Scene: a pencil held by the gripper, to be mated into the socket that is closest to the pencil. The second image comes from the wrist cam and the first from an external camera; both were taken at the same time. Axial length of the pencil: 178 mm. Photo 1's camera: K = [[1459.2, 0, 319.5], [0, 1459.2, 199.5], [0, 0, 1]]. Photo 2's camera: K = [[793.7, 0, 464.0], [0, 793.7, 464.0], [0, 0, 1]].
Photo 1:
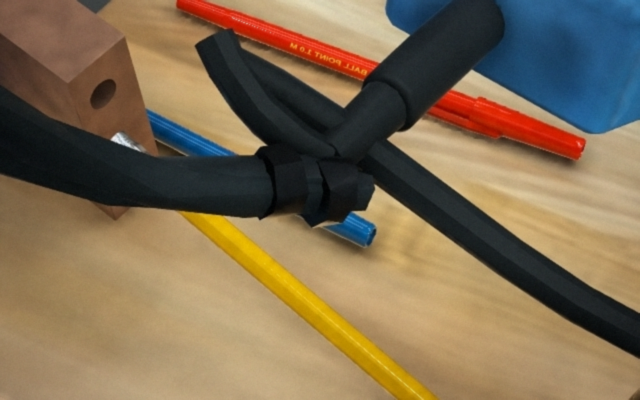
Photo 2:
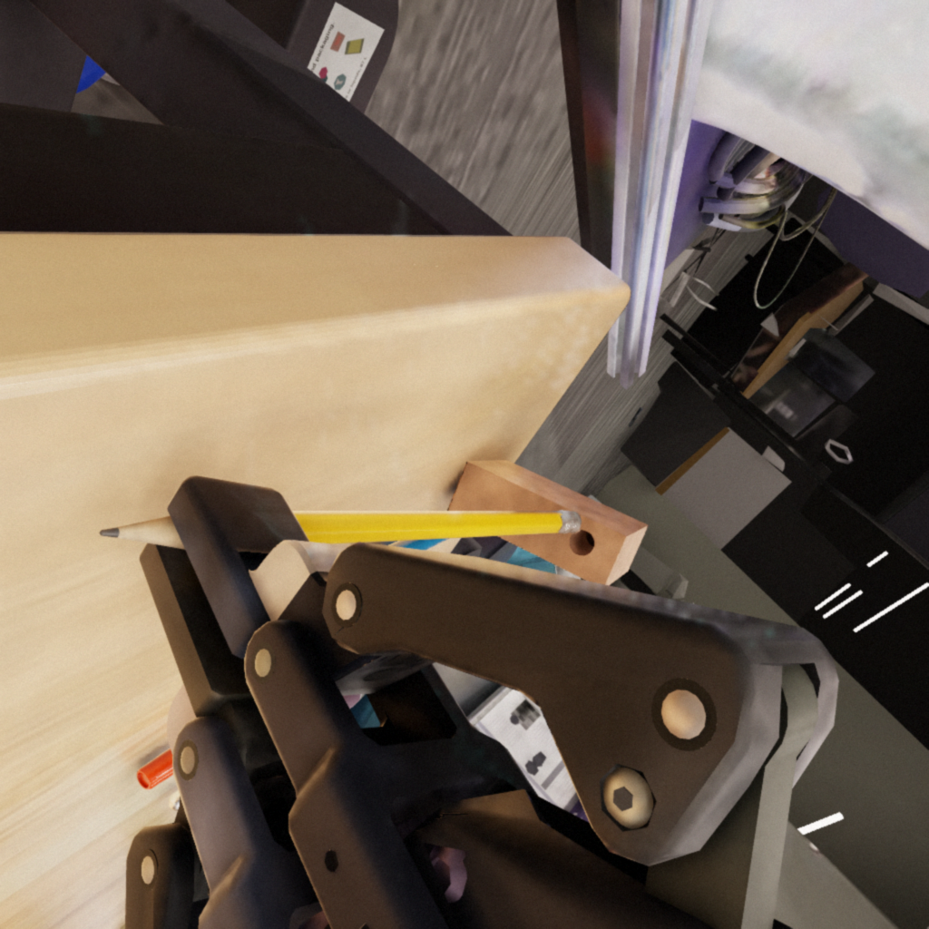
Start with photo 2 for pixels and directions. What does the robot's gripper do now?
Tilt the pencil's rear end 11.4 deg to the right and 3.5 deg toward the bottom of the picture, pivoting on its leading end. Shift the pencil 0.9 mm to the right and 8.5 mm toward the bottom of the picture. Then guide it straight in.
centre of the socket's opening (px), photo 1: (103, 94)
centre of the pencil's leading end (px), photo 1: (115, 142)
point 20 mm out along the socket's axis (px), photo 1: (152, 131)
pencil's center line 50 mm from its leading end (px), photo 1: (250, 257)
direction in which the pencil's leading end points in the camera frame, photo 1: [-0.75, -0.62, 0.24]
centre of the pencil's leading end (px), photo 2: (571, 521)
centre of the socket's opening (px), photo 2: (581, 542)
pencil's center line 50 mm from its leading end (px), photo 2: (498, 523)
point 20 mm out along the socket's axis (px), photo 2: (567, 548)
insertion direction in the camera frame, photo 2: [0.38, -0.01, 0.93]
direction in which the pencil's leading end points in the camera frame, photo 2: [0.55, 0.05, 0.83]
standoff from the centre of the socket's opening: 11.8 mm
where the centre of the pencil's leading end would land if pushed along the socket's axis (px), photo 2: (579, 519)
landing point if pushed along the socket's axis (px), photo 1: (86, 120)
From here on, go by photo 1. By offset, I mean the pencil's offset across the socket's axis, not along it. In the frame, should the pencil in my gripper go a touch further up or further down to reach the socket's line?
up
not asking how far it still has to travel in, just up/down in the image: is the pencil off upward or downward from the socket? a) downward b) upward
a
